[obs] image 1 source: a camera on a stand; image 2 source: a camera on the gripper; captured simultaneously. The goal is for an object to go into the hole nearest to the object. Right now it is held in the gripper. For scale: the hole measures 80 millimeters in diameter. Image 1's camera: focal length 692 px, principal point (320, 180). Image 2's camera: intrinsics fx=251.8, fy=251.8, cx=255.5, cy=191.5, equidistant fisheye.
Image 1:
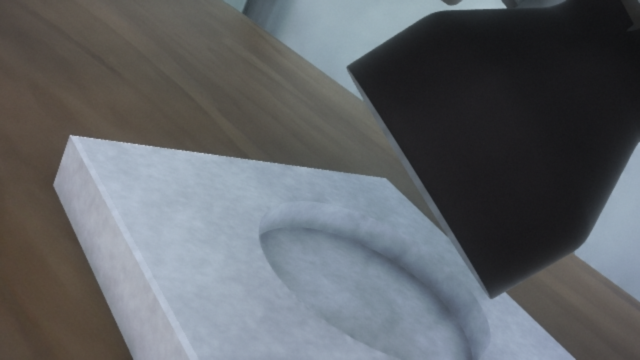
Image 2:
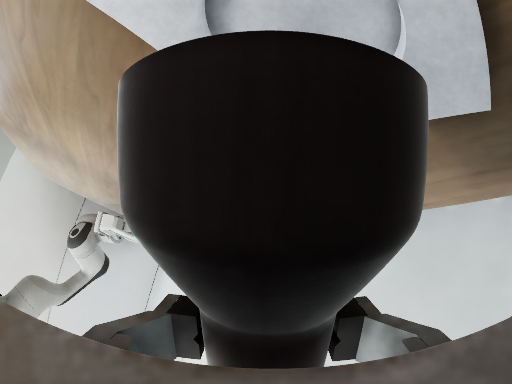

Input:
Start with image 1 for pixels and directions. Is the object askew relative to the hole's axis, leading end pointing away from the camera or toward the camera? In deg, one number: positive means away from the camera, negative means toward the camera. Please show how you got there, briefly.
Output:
If it were straight, the object would be seen about 72° from end-on
It's seen about 91° from end-on
Its rear end leans 91 - 72 = 19° away from the camera, so its leading end points toward the camera
=> -19
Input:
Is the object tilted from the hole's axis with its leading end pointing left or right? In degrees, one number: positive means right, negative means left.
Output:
-29
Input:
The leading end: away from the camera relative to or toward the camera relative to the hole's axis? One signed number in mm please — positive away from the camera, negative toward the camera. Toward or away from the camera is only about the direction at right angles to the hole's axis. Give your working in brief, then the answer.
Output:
Image 1: leading end at (416, 182), hole at (376, 274)
Image 2: leading end at (272, 93), hole at (295, 40)
Let g be the gap along the axis, d the offset away from image 1's camera, and s the offset to the right in image 1
s ≈ -3.3 mm
In image 1 it looks 29.3 mm out along the axis: 0.9 g + 0.44 d = 29.3
In image 2 it looks -1.5 mm across the axis (right is positive): 1.0 d - 0.04 s = -1.5
Solving: g = 33.4 mm, d = -1.6 mm
=> -1.6
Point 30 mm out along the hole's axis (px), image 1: (421, 195)
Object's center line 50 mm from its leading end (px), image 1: (565, 91)
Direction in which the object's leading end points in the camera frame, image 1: [-0.85, 0.52, 0.09]
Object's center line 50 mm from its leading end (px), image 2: (269, 266)
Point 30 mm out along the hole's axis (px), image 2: (278, 94)
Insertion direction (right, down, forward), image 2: [0.26, -0.90, 0.35]
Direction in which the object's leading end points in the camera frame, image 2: [0.01, -0.98, -0.18]
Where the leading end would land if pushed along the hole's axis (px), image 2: (293, 32)
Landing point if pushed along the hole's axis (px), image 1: (366, 270)
